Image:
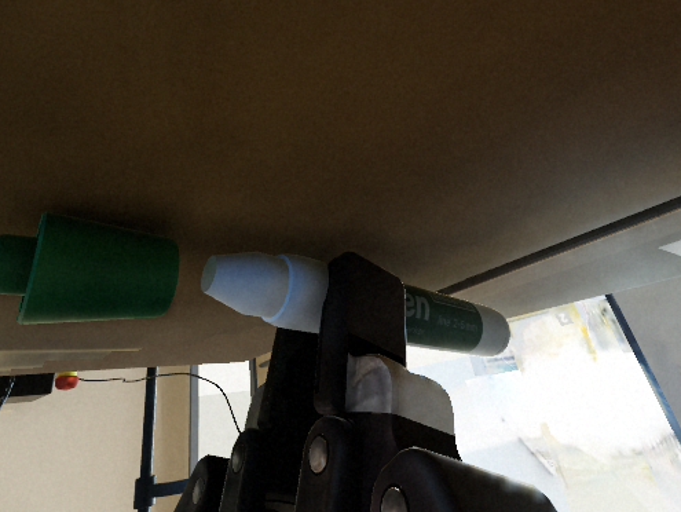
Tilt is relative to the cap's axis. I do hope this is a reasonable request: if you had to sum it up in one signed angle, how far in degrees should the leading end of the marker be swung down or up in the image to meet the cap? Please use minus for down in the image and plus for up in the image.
-6°
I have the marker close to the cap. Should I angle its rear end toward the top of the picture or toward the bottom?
Top
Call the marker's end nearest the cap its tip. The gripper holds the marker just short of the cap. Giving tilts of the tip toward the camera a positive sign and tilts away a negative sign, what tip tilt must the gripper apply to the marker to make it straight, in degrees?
+3°
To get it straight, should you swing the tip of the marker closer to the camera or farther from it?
closer
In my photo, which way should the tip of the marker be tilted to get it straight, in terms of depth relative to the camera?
Toward the camera
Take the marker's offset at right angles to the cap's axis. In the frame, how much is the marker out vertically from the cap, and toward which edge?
1 mm, toward the top edge
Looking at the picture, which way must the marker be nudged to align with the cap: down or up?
Down
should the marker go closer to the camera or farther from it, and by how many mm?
farther from the camera, 3 mm
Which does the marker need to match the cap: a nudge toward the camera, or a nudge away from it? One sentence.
It needs a nudge away from the camera.
